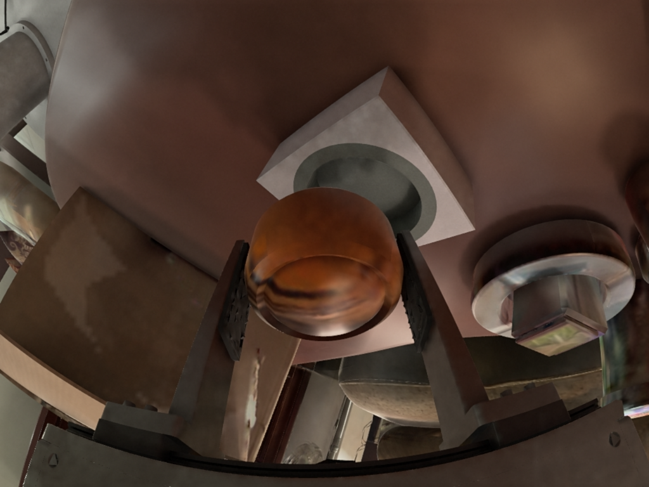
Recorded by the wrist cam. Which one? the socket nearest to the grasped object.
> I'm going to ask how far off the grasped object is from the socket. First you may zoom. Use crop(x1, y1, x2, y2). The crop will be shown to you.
crop(200, 60, 480, 340)
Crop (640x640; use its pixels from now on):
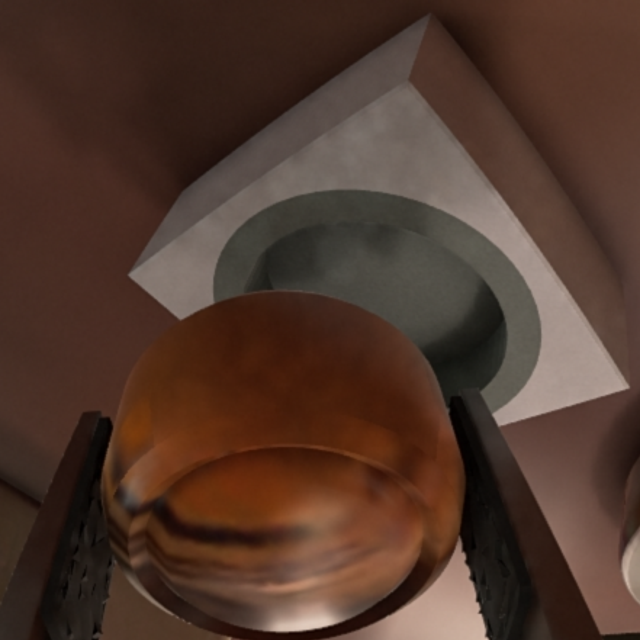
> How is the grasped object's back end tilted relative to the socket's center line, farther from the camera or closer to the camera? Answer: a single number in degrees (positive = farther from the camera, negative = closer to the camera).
-18
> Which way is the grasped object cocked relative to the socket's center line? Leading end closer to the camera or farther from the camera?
farther
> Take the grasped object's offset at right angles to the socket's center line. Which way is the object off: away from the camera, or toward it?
toward
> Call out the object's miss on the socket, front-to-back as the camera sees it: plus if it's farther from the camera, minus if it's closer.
-5.9 mm
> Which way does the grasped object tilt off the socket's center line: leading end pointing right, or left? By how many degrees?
left, 14°
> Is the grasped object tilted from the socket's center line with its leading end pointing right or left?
left
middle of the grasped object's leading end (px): (281, 418)
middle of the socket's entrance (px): (372, 330)
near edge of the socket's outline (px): (408, 230)
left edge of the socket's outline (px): (243, 289)
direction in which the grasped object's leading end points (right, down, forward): [-0.02, -0.64, 0.77]
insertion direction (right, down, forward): [0.28, -0.78, 0.56]
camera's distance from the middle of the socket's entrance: 17.7 cm
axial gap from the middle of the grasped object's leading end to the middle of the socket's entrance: 38.1 mm
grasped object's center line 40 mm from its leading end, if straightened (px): (221, 586)
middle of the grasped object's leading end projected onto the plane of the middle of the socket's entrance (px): (325, 298)
